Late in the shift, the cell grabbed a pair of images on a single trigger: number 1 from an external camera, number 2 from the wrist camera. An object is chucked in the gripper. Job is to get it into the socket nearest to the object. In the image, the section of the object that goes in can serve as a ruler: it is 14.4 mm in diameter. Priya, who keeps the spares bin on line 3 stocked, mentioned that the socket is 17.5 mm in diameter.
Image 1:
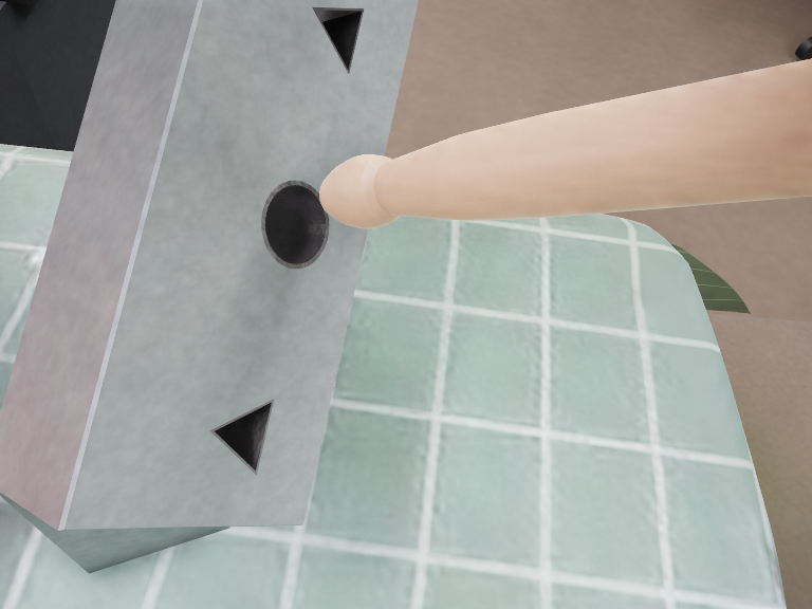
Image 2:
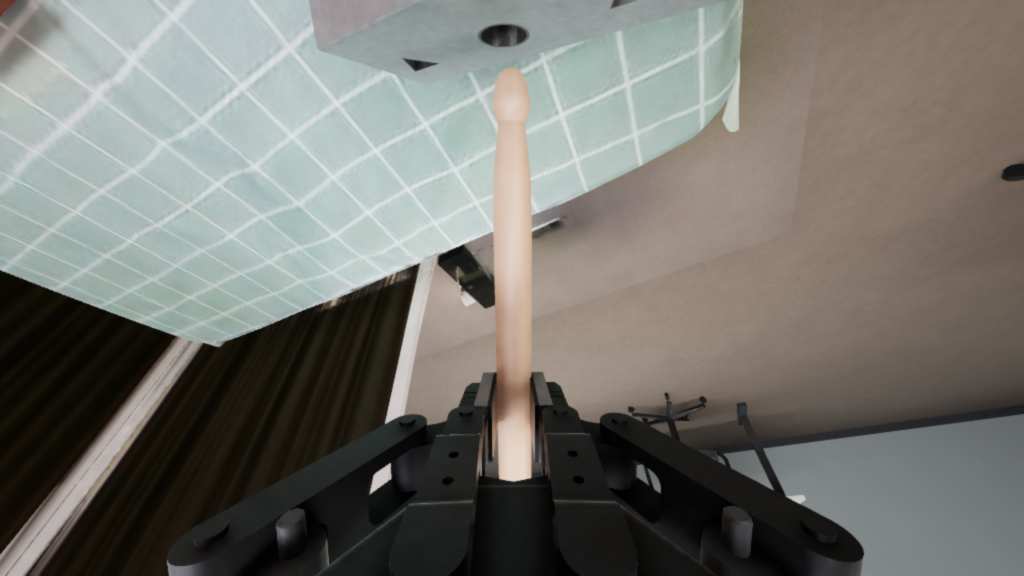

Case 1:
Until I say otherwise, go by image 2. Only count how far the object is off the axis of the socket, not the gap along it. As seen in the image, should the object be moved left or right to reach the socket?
Left
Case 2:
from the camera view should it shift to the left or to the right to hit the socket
to the left
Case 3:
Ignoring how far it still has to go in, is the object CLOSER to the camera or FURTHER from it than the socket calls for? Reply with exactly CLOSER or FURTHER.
CLOSER
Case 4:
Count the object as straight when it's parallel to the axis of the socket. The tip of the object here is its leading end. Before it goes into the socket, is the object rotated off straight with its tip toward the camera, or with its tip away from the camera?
It's rotated with its tip away from the camera.
